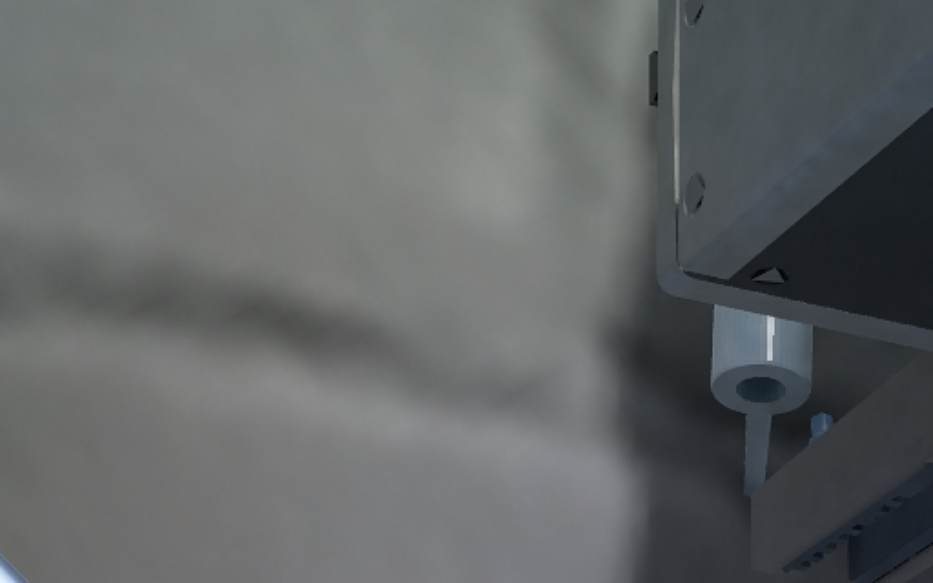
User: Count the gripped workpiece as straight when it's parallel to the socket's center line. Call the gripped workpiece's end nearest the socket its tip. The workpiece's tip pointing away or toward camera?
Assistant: away

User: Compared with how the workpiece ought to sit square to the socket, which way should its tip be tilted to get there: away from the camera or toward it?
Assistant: Toward it

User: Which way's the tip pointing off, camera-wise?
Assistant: Away from the camera.

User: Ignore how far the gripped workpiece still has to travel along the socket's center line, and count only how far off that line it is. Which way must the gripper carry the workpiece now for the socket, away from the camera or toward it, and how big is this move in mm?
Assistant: Toward the camera, 2.3 mm.

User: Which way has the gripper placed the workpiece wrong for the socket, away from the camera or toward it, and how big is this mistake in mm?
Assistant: Away from the camera, 2.3 mm.

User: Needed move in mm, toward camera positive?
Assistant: 2.3 mm

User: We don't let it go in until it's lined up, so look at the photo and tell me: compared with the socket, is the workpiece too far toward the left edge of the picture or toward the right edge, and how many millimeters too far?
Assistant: Toward the right edge, 9.2 mm

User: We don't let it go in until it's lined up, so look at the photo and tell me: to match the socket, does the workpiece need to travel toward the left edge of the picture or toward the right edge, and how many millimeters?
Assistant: Toward the left edge, 9.2 mm
